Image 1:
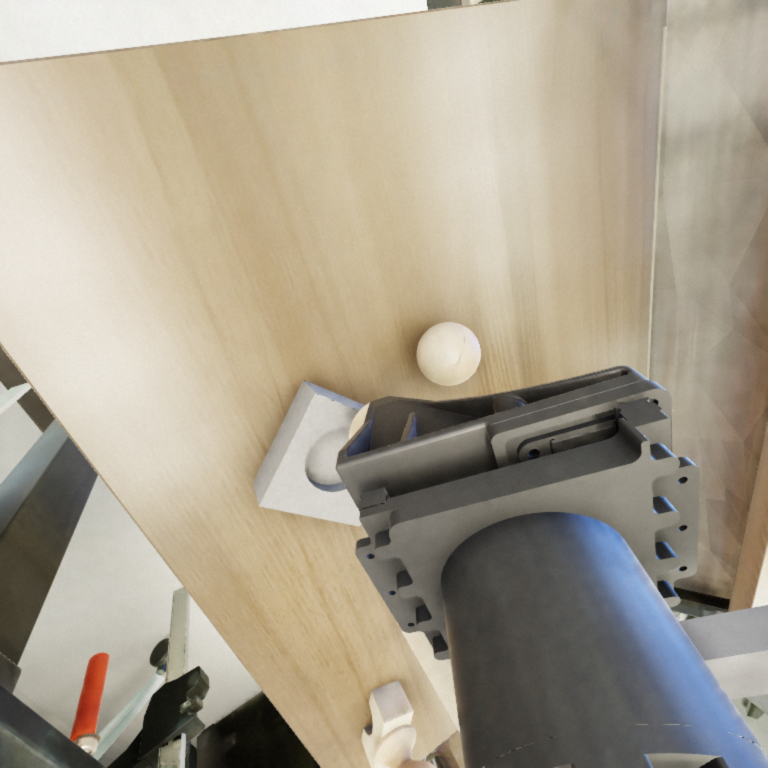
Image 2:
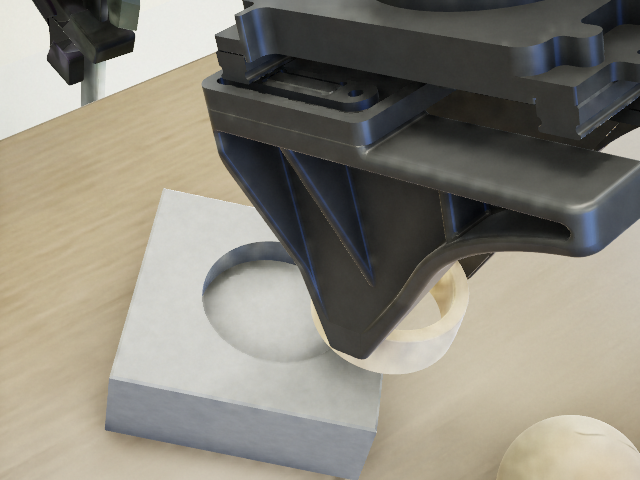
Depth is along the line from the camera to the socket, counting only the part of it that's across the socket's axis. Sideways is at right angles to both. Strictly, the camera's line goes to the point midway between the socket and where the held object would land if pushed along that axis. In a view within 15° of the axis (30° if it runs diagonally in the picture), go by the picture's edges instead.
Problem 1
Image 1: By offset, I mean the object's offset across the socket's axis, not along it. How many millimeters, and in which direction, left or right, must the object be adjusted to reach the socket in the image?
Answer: 29.3 mm, left
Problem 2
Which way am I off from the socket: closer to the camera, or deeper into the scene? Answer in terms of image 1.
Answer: Closer to the camera.
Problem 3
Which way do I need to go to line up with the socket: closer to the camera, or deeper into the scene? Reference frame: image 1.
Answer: Deeper into the scene.
